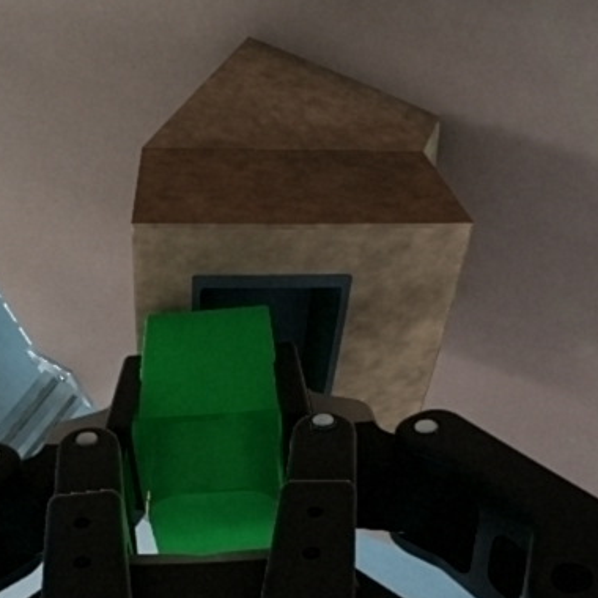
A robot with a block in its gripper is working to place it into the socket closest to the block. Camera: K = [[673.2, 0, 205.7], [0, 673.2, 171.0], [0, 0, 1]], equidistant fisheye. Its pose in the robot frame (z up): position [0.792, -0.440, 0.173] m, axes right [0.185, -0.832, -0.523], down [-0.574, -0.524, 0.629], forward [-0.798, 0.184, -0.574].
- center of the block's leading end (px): [216, 396]
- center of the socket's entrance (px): [262, 383]
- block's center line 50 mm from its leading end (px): [221, 544]
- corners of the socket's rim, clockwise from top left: [200, 287], [342, 286], [311, 456], [196, 459]
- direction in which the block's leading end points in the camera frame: [-0.01, -0.43, 0.90]
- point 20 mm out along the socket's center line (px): [269, 436]
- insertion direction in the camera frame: [-0.03, -0.45, 0.89]
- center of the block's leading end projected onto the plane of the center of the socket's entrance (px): [216, 392]
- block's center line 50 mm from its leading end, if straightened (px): [224, 545]

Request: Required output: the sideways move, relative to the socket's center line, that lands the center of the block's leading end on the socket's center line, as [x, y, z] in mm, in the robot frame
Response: [4.8, -9.7, -8.0]

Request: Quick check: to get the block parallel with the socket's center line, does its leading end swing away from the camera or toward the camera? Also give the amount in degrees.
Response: toward, 1°

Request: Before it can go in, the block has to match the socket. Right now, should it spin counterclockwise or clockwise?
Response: clockwise

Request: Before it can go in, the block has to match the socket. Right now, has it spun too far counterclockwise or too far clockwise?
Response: counterclockwise

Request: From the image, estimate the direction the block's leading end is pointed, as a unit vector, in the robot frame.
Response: [-0.47, 0.40, -0.78]

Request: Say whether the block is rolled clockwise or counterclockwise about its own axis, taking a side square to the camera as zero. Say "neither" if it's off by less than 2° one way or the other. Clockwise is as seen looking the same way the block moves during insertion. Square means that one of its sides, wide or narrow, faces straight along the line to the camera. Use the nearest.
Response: counterclockwise

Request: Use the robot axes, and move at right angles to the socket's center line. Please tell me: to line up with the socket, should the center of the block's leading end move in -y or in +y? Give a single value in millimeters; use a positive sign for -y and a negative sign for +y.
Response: 9.7

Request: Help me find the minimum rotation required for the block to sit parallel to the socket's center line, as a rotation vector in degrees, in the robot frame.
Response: [1, 0, -1]

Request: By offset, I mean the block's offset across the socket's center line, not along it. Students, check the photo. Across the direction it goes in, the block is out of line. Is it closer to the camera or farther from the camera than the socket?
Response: Farther

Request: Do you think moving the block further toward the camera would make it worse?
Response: No
